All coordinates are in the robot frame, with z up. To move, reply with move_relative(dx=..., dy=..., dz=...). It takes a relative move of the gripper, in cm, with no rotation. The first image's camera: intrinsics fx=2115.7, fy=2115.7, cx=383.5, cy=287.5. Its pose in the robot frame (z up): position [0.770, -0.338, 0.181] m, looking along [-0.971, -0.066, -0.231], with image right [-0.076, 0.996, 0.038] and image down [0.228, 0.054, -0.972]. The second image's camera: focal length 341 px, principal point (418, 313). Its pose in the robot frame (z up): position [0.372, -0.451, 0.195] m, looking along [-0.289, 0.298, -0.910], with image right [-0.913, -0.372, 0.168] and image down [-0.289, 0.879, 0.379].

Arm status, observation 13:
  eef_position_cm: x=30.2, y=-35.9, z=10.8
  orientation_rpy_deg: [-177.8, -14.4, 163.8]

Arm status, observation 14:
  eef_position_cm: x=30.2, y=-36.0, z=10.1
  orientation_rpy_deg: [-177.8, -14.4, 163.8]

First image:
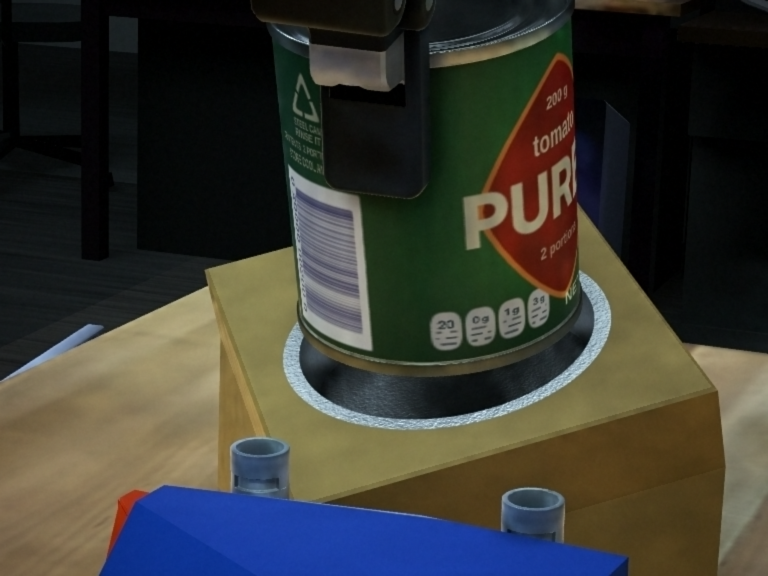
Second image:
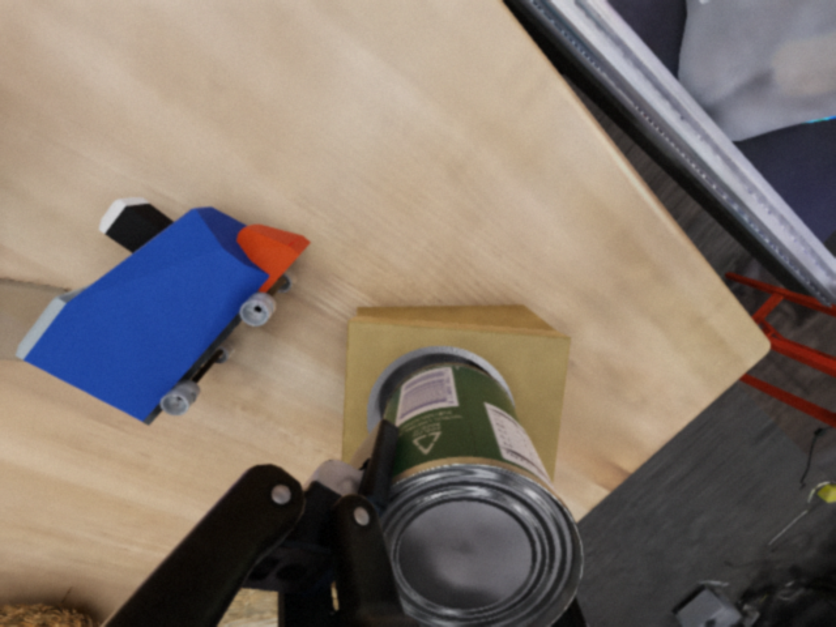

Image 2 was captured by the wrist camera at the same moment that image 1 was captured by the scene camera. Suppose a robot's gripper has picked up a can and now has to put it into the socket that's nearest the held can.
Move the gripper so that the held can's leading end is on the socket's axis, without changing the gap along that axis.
move_relative(dx=0.4, dy=0.1, dz=-0.1)

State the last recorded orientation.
[-177.8, -14.4, 163.8]
